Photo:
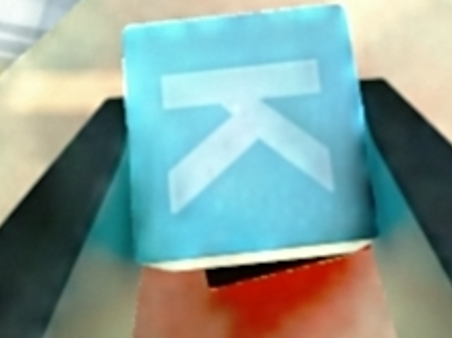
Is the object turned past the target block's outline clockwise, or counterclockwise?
clockwise

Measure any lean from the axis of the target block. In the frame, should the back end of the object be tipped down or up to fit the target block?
down

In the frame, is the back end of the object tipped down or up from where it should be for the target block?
up

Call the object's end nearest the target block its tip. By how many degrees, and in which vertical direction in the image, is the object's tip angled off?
3° down

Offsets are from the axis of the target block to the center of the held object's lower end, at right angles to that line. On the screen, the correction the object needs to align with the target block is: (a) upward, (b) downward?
(b) downward

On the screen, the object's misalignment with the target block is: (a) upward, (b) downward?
(a) upward

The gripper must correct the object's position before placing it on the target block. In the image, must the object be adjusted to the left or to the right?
To the right

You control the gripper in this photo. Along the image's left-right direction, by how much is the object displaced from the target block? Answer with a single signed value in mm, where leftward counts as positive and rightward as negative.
+3.8 mm

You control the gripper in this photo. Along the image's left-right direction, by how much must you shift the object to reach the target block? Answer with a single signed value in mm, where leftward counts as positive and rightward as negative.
-3.8 mm

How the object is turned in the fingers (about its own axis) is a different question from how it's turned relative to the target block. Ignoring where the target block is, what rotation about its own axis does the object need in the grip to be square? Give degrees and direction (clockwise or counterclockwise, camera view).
2° clockwise
